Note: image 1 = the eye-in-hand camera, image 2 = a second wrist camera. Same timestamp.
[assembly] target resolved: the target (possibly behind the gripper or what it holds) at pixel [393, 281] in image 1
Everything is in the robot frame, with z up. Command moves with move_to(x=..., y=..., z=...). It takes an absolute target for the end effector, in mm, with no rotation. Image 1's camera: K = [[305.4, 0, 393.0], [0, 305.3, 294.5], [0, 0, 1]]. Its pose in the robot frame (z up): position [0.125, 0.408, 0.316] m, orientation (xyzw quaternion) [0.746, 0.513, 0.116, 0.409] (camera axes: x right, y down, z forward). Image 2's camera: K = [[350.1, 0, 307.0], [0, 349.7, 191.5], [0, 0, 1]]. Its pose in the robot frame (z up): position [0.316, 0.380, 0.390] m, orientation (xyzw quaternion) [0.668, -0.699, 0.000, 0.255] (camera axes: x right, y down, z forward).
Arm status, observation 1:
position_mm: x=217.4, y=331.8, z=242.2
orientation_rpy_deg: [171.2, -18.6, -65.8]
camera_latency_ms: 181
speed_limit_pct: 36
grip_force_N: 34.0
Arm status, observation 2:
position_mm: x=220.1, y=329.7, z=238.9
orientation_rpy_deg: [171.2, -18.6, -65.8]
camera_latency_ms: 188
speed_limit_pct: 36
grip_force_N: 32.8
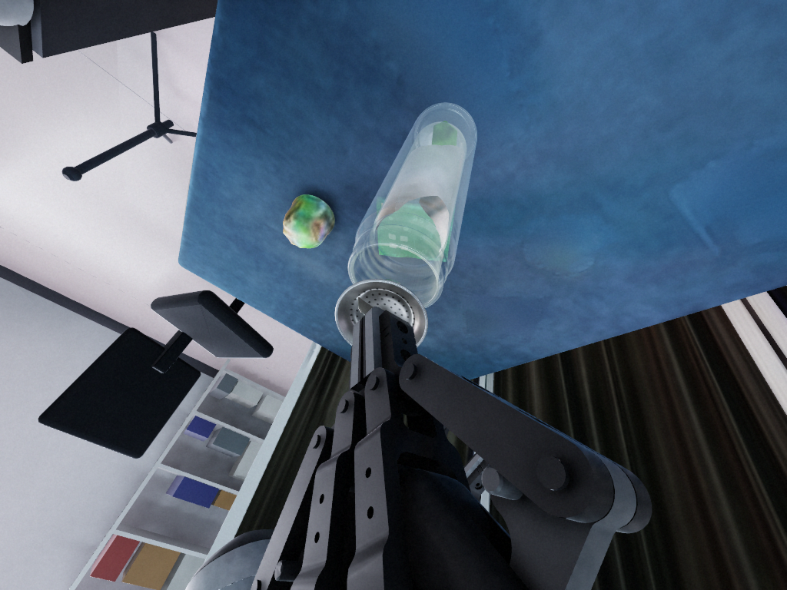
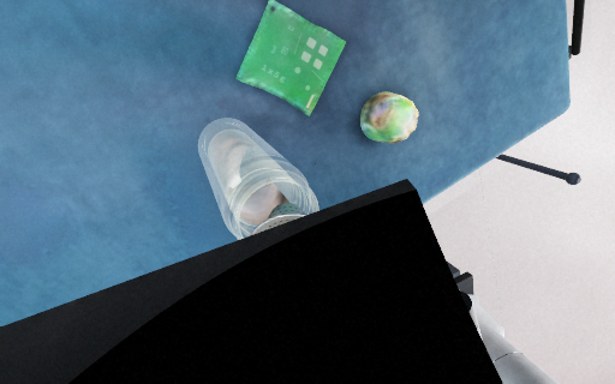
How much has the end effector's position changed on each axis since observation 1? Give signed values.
x=2.7, y=-2.1, z=-3.3

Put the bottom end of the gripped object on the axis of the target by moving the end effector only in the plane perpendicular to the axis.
move_to(x=215.8, y=333.0, z=238.9)

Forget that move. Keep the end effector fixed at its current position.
move_to(x=220.1, y=329.7, z=238.9)
